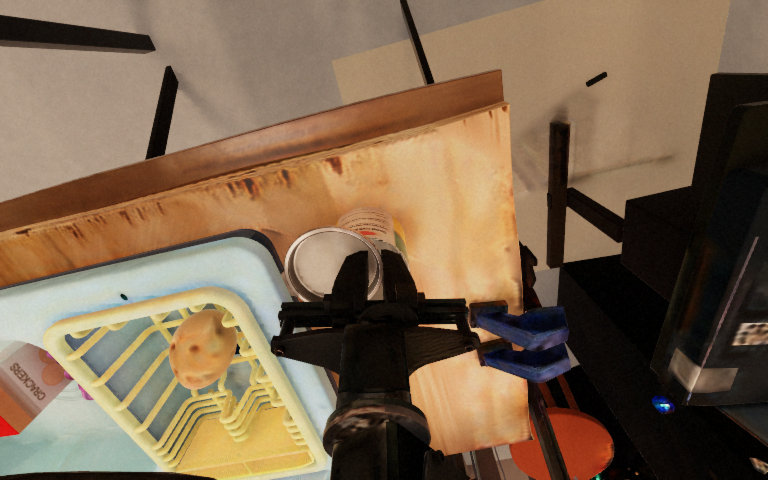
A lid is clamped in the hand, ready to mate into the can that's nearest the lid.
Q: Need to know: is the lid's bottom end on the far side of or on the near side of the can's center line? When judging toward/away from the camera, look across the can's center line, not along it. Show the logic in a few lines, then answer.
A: Leading end at (335,264), can at (366,276)
Gap along the axis ≈ 4.6 mm
Pushed straight in, it lands at (336,261)
Its miss has a component of 11.8 px to the near side
Scale that way ≈ 1.27 px/mm
Offset = 11.8 / 1.27 = 9.3 mm
=> near side
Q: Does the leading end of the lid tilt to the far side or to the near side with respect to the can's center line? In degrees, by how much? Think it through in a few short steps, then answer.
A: If it were straight, the lid would be seen about 32° from end-on
It's seen about 31° from end-on
Its rear end leans 32 - 31 = 1° to the near side, so its leading end points to the far side
=> far side, 1°
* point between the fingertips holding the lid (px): (375,264)
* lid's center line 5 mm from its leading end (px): (334,268)
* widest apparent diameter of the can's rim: 85 px
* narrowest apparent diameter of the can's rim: 71 px
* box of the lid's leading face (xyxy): [293, 226, 377, 298]
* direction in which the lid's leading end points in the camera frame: [-0.02, -0.44, 0.90]
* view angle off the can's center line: 33°
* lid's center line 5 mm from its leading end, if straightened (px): (334,268)
